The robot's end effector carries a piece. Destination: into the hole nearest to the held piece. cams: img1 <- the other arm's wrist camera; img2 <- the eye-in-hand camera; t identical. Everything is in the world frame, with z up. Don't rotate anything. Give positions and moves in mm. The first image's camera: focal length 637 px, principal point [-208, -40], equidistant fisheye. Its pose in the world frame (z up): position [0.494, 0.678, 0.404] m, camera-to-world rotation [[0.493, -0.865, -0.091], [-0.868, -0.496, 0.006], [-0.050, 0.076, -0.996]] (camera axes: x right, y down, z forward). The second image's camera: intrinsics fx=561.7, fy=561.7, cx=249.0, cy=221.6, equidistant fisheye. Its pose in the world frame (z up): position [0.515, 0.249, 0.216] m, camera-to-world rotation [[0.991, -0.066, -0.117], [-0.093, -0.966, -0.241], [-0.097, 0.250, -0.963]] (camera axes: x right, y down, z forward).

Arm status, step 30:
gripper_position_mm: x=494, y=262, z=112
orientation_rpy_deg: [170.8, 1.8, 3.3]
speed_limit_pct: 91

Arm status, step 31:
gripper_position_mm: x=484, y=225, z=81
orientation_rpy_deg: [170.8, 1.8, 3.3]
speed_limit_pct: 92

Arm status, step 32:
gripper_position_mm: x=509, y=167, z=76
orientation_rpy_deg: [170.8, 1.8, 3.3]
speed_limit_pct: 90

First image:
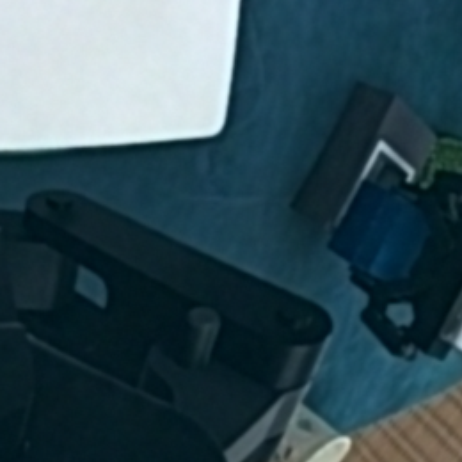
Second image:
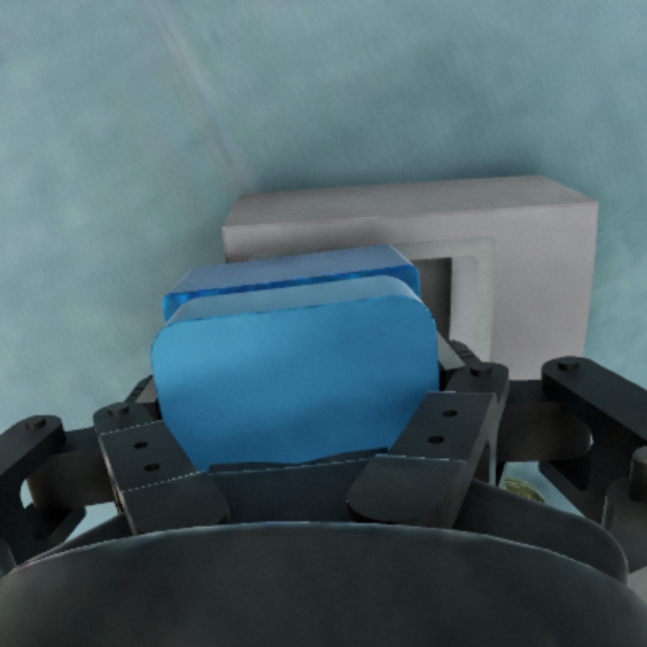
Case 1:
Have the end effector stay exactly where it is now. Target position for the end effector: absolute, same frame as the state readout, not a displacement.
x=509, y=167, z=76

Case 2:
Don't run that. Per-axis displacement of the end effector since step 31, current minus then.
x=25, y=-58, z=-5
